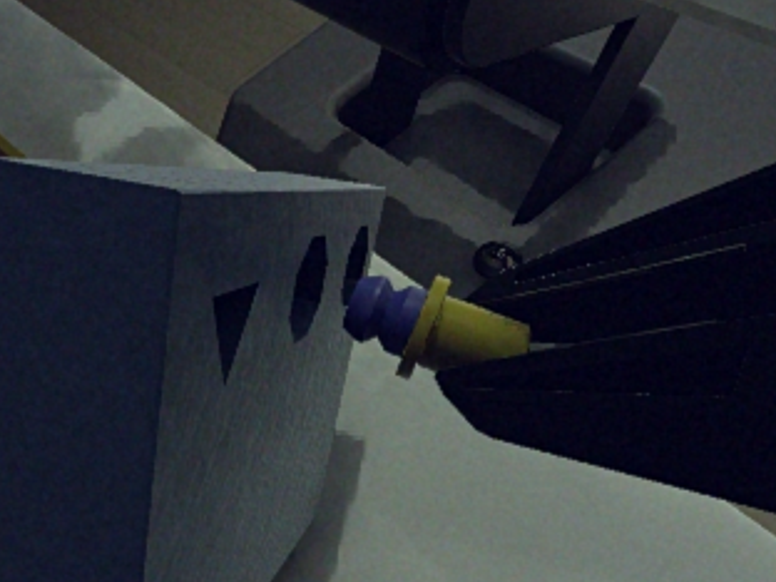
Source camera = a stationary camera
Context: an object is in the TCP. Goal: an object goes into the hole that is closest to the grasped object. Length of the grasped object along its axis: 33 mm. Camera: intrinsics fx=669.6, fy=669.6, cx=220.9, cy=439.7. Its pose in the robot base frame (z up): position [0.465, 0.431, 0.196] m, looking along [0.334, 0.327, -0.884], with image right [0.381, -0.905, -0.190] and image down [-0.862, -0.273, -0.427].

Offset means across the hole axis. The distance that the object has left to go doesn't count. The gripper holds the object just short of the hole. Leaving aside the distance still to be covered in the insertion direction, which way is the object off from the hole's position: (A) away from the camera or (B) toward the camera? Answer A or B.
A

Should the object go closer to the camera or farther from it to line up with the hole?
Closer

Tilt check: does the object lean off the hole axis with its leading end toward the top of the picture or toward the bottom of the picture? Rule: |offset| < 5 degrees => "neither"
Up

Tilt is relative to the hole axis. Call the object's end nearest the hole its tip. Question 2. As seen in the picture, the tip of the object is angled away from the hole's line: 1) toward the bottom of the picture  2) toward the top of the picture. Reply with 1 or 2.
2

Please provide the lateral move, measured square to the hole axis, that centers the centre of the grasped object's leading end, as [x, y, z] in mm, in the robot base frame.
[-3.4, 0.0, 6.1]

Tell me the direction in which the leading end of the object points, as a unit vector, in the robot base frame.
[0.05, 0.99, 0.15]

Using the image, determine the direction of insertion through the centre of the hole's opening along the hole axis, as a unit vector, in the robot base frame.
[0.00, 1.00, 0.00]

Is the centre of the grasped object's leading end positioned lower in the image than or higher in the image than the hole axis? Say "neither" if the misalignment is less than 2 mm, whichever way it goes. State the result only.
neither

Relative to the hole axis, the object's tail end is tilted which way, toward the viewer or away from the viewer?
Away

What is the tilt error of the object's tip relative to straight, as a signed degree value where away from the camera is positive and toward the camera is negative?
-5°

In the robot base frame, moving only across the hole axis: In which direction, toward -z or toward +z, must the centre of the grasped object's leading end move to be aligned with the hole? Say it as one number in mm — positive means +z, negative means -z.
6.1

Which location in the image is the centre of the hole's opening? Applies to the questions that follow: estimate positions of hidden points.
(309, 289)

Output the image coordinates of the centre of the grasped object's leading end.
(352, 302)

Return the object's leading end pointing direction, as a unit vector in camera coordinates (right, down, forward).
[-0.90, -0.38, 0.20]

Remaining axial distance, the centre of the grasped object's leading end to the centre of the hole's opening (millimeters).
7.2 mm

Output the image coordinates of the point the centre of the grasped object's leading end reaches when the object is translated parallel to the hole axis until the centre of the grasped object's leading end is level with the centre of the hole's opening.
(317, 295)

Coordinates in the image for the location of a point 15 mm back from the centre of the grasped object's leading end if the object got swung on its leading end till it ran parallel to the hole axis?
(428, 318)

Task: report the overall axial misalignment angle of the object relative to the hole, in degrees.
9
